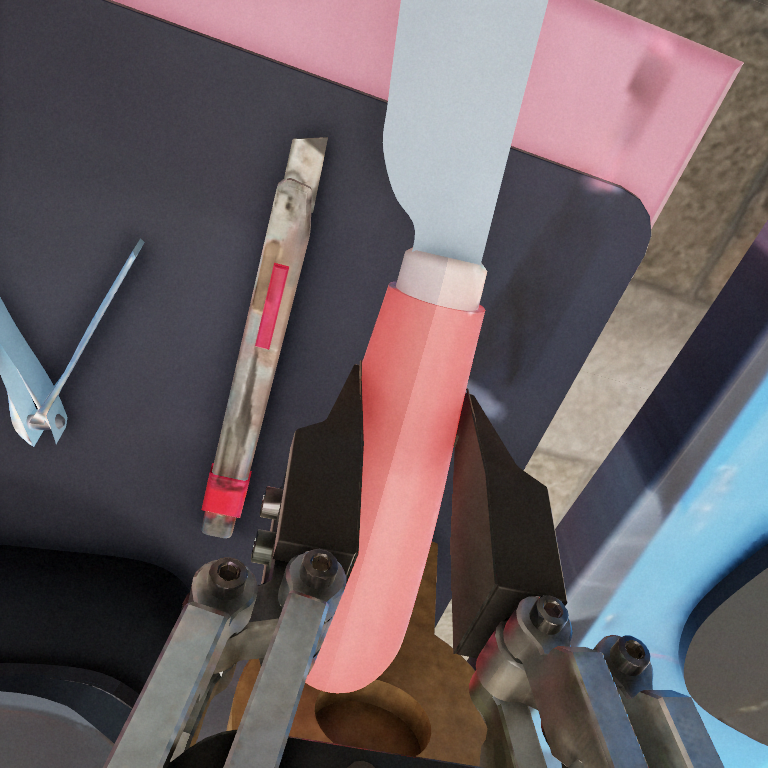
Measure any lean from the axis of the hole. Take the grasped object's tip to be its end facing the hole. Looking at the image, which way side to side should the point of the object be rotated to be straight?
Left
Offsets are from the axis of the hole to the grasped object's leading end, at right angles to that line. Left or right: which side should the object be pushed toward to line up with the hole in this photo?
right
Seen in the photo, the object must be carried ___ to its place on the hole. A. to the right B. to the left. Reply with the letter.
A
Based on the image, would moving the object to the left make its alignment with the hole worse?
Yes
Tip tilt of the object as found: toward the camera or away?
As found, the tip is tilted 8.0° toward the camera.
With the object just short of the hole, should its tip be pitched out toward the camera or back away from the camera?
Back away from the camera
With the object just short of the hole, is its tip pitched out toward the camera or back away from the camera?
Out toward the camera
